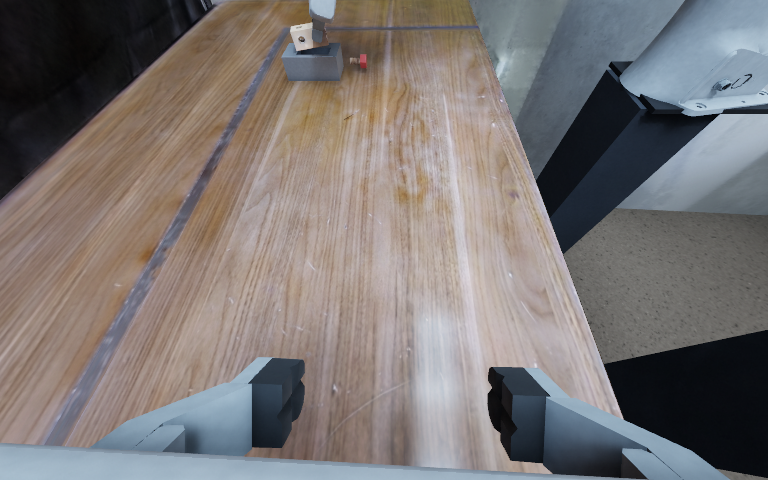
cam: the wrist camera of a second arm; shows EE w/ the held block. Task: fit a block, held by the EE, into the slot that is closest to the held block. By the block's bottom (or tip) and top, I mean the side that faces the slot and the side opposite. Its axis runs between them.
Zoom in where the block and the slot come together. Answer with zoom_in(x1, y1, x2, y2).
zoom_in(250, 0, 350, 100)
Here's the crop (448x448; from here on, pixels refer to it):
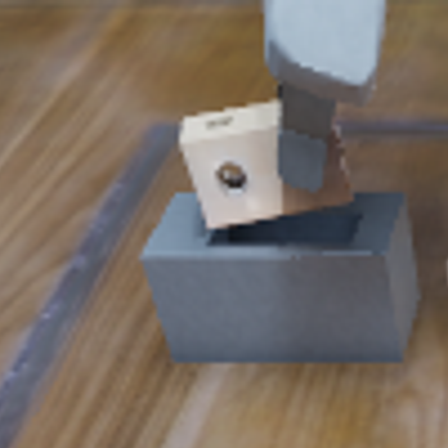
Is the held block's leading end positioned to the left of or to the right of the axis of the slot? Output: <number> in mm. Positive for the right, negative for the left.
-0.2
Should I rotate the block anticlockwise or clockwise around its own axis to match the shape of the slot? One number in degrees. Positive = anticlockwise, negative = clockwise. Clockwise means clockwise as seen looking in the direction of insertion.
-13
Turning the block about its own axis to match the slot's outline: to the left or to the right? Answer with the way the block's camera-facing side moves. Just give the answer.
Left
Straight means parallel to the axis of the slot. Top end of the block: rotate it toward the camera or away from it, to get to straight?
Toward
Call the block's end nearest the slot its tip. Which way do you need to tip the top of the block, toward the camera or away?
toward
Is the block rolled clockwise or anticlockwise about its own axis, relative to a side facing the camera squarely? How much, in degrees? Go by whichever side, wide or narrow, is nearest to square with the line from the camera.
Clockwise, 5°
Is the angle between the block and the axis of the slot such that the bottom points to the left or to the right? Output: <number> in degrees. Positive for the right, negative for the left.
4
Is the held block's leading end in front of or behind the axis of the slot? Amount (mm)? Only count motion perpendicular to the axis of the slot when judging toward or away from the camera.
Hard to tell from this view: somewhere between 2.0 mm in front and 16.0 mm behind. I'd look again from closer, or from another side.
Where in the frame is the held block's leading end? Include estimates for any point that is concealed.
[279, 204]
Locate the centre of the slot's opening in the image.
[285, 228]
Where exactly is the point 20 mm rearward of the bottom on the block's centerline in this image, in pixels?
[264, 146]
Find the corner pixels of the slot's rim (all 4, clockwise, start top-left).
[222, 213], [362, 212], [351, 244], [206, 245]
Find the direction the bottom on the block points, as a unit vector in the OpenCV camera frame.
[0.10, 0.58, 0.81]
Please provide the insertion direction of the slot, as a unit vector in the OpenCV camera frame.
[0.02, 0.54, 0.84]
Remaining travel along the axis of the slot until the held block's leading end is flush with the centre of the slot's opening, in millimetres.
8.2 mm
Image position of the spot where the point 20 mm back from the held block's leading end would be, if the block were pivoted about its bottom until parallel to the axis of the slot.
[267, 146]
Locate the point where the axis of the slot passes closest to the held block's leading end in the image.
[280, 206]
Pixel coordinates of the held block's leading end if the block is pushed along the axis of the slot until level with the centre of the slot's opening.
[284, 226]
